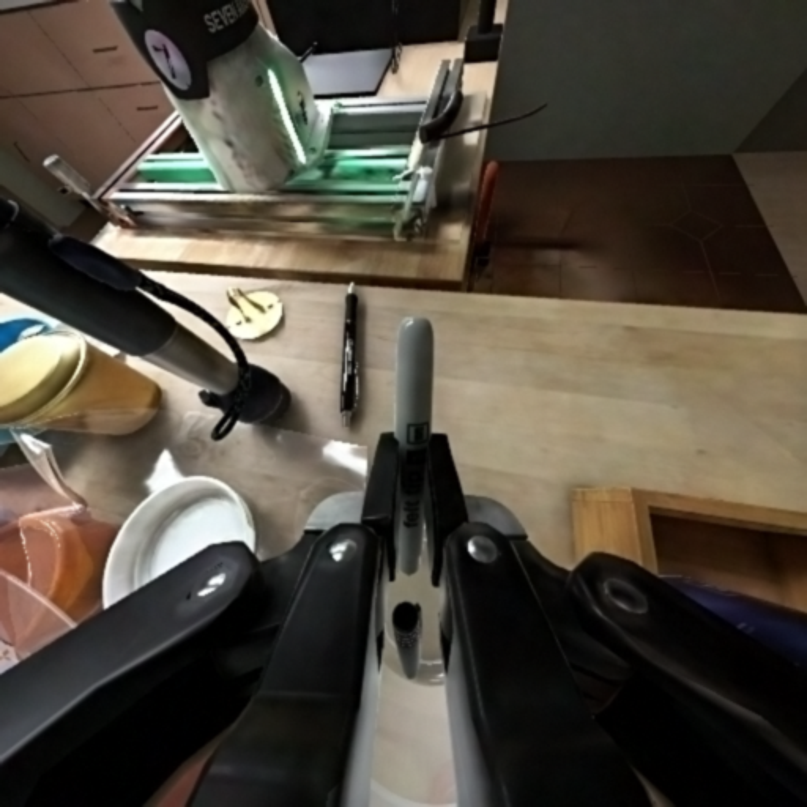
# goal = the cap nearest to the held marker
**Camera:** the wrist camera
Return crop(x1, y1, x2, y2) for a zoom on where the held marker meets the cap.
crop(350, 520, 510, 680)
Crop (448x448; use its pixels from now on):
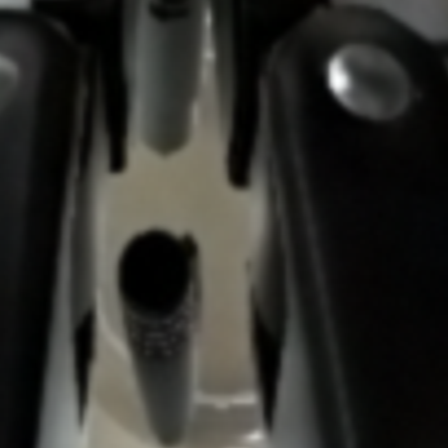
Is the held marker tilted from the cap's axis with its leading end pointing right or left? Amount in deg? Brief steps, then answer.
Leading end at [164, 153]
30 mm back along its center line: [168, 7]
If it were straight, that would be at [151, 10]
The difference has a component of 16.9 px right
At about 7.33 px/mm, that's 16.9 / 7.33 = 2.3 mm
Its back end leans asin(2.3 / 30) = 4° that way, so its leading end points left
Final answer: left, 4°
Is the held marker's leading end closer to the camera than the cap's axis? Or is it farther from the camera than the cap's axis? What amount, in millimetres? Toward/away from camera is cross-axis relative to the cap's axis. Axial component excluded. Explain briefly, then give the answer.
Leading end at [164, 153], cap at [154, 269]
Gap along the axis ≈ 26.6 mm
Pushed straight in, it lands at [173, 255]
Its miss has a component of 10.7 px farther from the camera
Scale that way ≈ 7.08 px/mm
Offset = 10.7 / 7.08 = 1.5 mm
Final answer: farther, 1.5 mm
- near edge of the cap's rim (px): [157, 310]
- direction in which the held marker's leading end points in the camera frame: [-0.01, 0.92, 0.38]
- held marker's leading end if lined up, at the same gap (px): [143, 166]
